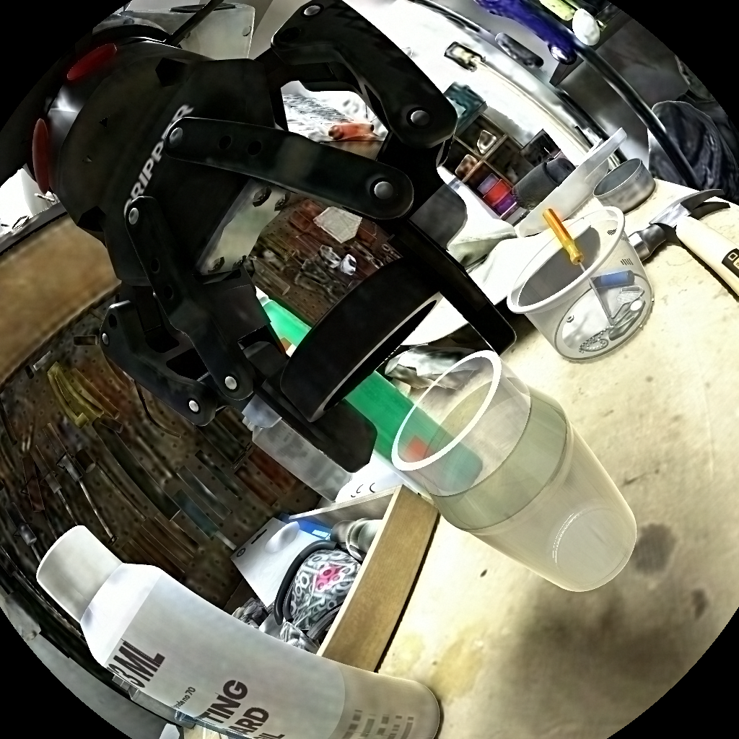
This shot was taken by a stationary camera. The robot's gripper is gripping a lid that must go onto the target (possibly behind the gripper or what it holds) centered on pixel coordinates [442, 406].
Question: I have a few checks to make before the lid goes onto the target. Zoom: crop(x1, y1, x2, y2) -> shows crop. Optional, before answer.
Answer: crop(240, 230, 570, 560)
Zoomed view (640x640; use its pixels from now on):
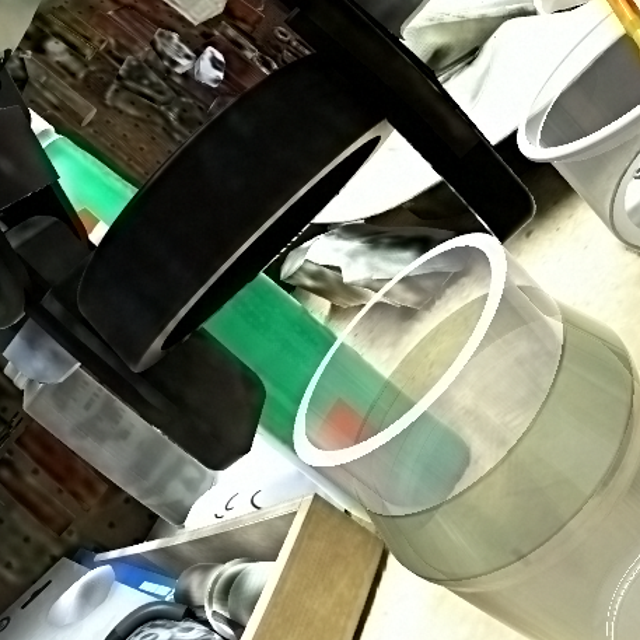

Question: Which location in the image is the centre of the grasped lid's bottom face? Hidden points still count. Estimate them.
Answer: (273, 245)

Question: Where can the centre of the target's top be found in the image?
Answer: (391, 343)

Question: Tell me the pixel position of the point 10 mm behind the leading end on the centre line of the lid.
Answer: (222, 193)

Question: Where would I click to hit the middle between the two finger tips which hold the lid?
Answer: (380, 341)

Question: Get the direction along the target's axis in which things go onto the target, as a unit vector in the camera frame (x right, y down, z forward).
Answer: [0.75, 0.65, 0.13]

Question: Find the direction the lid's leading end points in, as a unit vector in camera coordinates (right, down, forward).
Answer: [0.69, 0.72, -0.08]

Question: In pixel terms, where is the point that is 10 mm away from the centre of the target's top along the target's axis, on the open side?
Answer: (339, 296)

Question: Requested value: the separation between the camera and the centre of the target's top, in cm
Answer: 8.2 cm

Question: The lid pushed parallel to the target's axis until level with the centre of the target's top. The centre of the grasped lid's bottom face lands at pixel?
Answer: (383, 341)

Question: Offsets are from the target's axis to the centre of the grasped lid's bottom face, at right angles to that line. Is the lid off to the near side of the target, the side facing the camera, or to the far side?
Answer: far

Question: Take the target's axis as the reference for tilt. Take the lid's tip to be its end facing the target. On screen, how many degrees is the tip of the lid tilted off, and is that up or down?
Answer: 4.6°, down

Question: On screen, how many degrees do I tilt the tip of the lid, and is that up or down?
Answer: 4.6°, up

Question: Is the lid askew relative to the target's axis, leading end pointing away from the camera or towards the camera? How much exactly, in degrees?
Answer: Towards, 12.1 deg

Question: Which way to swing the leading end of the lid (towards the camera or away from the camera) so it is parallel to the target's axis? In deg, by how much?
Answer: Away, 12.1 deg
